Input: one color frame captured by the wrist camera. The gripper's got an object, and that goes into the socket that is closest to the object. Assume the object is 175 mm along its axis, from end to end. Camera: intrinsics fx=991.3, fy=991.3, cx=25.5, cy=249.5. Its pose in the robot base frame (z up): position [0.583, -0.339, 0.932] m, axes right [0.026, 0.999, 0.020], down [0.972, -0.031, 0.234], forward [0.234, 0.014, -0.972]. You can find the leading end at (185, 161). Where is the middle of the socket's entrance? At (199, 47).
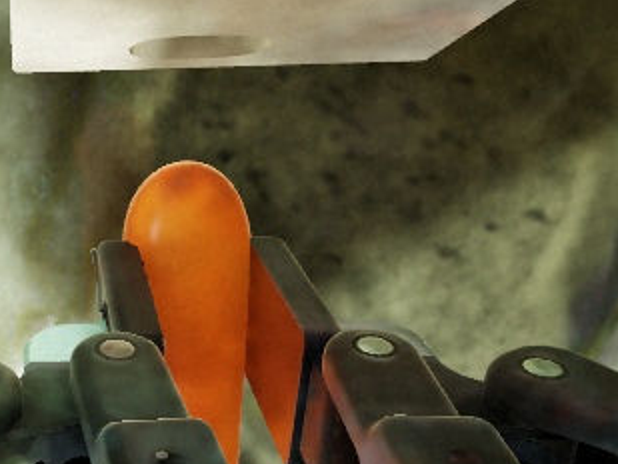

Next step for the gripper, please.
Tilt the object's rear end 5° toward the camera, pivoting on its leading end. Shift the object 3.2 mm right and 12.4 mm toward the camera. Then guide it straight in.

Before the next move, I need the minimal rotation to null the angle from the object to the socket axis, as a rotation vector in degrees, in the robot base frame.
[0, -5, 0]

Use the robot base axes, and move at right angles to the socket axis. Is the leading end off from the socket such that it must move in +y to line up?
Yes

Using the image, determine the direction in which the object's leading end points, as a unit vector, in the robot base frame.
[-0.97, -0.01, -0.22]

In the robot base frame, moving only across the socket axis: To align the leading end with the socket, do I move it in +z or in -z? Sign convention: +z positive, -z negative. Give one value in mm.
12.1

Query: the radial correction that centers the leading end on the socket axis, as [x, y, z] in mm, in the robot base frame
[-3.9, 0.8, 12.1]

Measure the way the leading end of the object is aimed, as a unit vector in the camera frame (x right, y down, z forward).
[-0.04, -1.00, -0.01]

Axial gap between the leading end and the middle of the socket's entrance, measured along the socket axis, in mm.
15.9 mm

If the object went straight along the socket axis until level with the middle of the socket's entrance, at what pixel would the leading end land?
(181, 68)

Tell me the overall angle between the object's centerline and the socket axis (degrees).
5°
